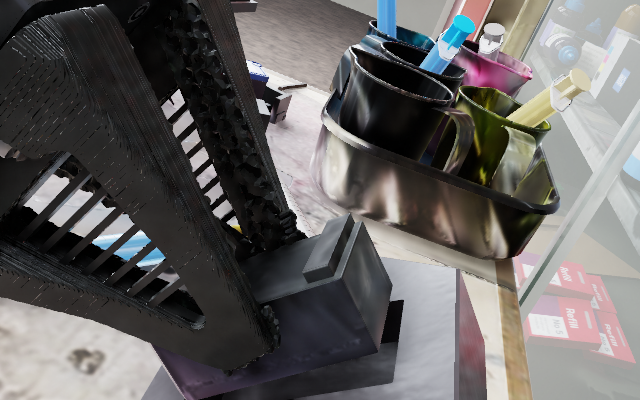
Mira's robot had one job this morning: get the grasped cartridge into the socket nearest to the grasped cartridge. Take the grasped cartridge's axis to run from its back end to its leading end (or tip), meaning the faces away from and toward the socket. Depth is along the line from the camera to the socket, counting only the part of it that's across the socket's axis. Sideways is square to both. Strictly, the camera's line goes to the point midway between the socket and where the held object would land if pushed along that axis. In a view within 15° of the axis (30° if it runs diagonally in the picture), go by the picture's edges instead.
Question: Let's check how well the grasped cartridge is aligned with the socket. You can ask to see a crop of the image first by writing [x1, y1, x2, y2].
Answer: [150, 20, 530, 400]
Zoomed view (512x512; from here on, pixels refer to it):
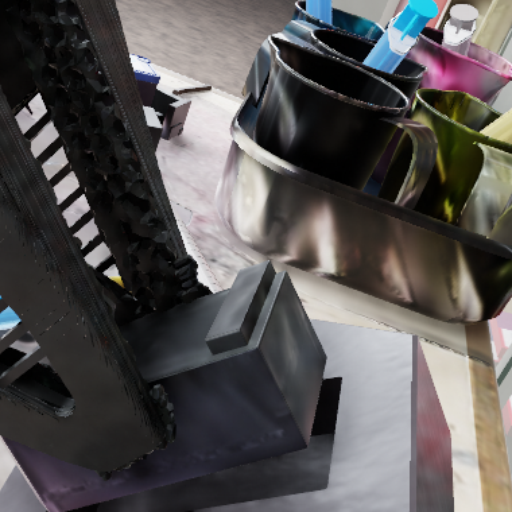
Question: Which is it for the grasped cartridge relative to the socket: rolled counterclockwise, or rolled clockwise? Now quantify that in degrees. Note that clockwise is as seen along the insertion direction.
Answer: Counterclockwise, 1°
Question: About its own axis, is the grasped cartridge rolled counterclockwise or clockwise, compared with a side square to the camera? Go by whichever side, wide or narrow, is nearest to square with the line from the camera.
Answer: Clockwise
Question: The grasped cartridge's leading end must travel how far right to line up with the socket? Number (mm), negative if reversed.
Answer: 0.1
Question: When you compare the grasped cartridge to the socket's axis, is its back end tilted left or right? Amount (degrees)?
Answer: Left, 1°
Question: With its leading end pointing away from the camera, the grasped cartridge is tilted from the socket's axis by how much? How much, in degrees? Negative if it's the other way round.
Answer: -7
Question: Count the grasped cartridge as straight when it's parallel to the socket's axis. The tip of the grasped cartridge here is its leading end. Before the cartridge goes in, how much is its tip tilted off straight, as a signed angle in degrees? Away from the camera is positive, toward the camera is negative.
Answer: -7°
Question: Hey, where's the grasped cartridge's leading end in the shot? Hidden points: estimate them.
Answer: (179, 436)
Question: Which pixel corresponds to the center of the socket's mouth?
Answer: (188, 452)
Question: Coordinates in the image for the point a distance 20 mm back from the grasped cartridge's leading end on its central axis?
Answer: (131, 349)
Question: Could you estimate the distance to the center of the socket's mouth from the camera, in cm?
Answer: 15.5 cm
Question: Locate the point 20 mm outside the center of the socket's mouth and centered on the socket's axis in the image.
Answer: (145, 370)
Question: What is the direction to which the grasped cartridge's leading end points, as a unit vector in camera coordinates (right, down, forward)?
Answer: [0.42, 0.86, 0.29]
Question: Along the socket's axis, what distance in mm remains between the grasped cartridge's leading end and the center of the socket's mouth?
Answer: 4.1 mm
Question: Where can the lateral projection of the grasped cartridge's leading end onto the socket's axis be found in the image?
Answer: (180, 436)
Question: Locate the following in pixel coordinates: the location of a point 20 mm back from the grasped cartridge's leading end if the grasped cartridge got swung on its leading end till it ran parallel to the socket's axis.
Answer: (136, 353)
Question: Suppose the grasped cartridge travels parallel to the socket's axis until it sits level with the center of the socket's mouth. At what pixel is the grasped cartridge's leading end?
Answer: (188, 453)
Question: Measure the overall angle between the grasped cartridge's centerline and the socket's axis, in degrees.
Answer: 7°
